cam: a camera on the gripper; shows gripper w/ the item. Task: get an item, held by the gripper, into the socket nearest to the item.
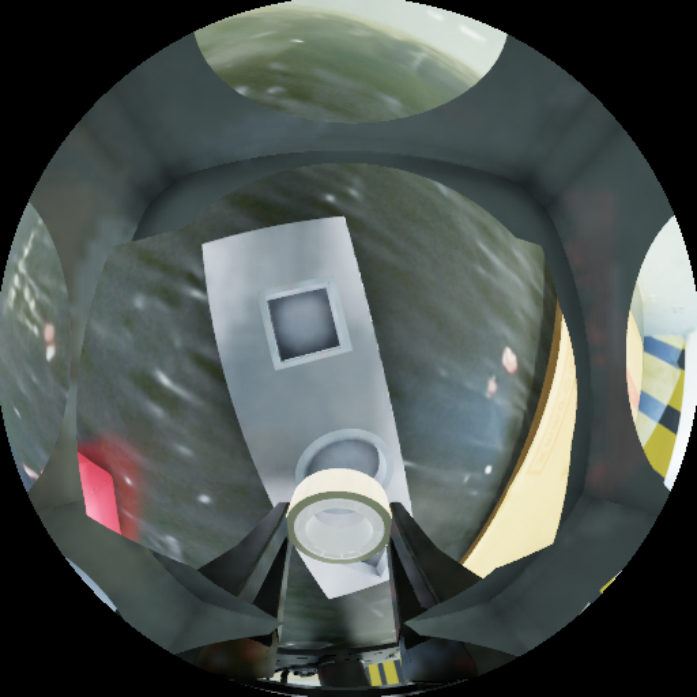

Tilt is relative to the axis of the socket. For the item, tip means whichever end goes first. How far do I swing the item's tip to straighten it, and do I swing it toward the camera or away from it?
4°, toward the camera
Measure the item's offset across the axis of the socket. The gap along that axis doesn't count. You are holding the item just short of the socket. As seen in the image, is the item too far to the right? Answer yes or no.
No
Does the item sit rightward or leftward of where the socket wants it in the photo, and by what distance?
Leftward, 9.2 mm
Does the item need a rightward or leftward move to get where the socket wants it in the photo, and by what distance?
Rightward, 9.2 mm
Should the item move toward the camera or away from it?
toward
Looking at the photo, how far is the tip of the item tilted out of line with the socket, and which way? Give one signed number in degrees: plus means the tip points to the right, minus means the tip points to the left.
13°
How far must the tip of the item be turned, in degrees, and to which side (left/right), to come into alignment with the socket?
13 degrees, left
